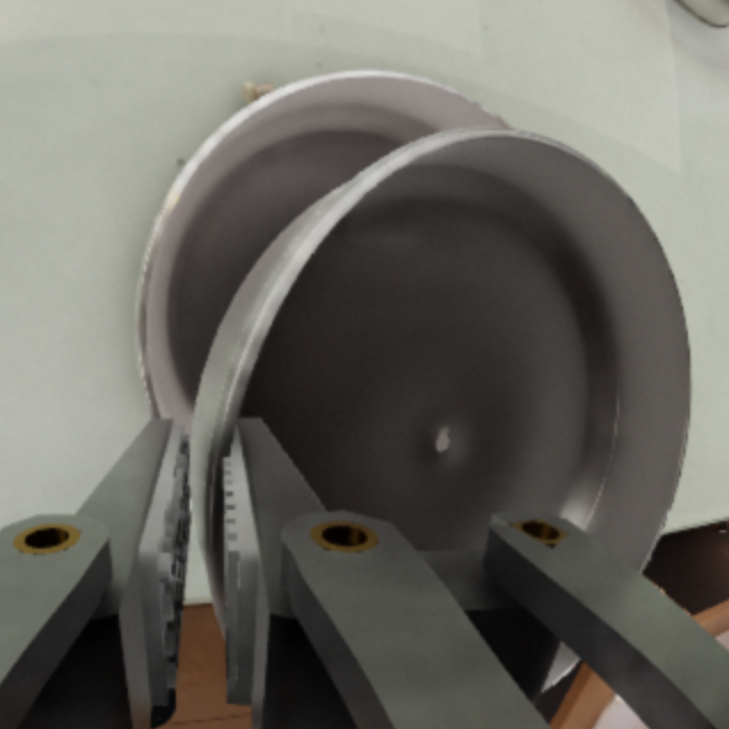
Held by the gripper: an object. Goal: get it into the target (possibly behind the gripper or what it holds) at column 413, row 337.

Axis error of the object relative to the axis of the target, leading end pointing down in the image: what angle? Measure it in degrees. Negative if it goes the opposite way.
+6.5
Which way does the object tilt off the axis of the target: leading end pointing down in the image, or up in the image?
down
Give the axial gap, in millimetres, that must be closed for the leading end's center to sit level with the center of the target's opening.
14 mm
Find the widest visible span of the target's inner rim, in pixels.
488
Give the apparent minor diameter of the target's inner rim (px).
437
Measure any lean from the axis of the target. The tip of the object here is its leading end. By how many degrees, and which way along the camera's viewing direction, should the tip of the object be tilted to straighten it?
2.9° away from the camera
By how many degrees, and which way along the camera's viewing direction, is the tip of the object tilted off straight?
2.9° toward the camera
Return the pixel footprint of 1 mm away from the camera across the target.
3.0
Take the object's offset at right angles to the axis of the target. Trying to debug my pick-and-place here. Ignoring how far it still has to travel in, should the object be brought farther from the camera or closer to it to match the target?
Closer
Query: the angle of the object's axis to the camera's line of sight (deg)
41.6
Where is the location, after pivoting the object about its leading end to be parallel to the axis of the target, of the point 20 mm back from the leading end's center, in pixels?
[479, 469]
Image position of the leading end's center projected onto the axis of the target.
[439, 347]
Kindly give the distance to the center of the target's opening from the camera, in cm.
16.1 cm
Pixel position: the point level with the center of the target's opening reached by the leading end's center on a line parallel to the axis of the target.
[415, 425]
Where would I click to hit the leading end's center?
[439, 441]
